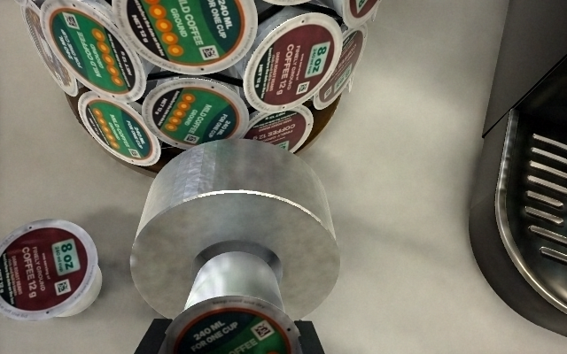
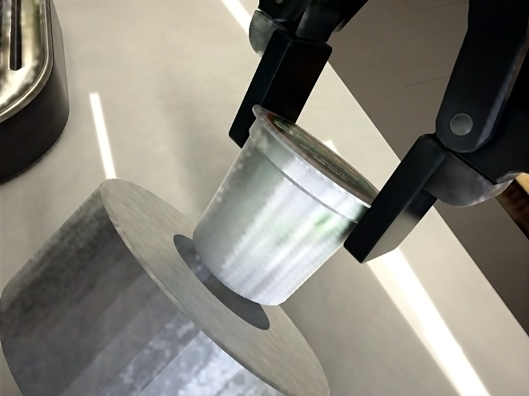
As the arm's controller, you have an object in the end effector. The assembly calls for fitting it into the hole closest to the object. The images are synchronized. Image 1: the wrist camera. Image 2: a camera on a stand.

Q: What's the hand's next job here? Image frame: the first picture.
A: Swing the object's tail end 16° farther from the camera, pivoting on its leading end. Shift the object 0.8 mm closer to the camera. Then guide it straight in.

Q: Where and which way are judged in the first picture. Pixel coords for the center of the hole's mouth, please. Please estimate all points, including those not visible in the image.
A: (237, 273)

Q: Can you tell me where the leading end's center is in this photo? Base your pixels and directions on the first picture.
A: (236, 285)

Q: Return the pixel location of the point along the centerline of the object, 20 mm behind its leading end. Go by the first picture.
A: (234, 313)

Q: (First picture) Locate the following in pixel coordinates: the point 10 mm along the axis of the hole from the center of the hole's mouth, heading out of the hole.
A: (236, 290)

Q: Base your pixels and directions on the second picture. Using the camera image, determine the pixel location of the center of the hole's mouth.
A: (222, 280)

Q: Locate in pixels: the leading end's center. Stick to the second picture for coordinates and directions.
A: (237, 266)

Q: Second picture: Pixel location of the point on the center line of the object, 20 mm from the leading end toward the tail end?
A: (274, 219)

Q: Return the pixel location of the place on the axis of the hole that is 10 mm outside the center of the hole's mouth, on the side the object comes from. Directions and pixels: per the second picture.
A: (244, 257)

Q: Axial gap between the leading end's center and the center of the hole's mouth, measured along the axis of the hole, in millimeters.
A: 6.3 mm

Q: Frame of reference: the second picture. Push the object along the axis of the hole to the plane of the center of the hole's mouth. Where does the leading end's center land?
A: (224, 281)

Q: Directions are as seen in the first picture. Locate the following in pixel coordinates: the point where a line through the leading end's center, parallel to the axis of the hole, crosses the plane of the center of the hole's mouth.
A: (236, 274)

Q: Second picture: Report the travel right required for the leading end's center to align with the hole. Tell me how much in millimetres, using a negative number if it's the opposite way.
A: -0.5
